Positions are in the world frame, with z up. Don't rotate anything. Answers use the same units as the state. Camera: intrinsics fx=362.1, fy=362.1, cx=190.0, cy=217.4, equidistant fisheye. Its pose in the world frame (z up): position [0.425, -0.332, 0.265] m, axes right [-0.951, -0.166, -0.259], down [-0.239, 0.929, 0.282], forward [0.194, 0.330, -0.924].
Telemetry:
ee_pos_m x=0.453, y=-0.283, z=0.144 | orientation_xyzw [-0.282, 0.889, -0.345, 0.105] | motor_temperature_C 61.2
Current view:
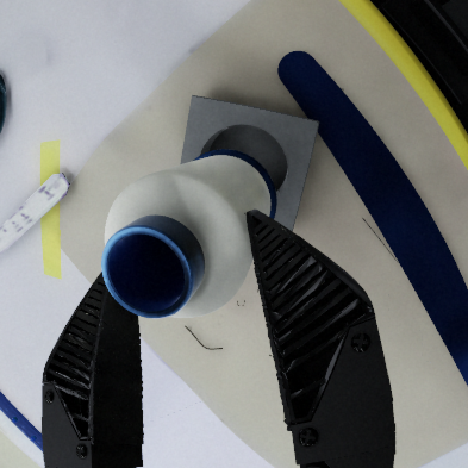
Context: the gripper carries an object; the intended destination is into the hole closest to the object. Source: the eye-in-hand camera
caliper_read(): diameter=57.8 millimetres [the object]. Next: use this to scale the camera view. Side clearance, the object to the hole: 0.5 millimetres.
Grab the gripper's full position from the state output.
x=0.453, y=-0.283, z=0.144
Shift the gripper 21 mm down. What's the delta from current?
x=0.000, y=0.000, z=-0.021
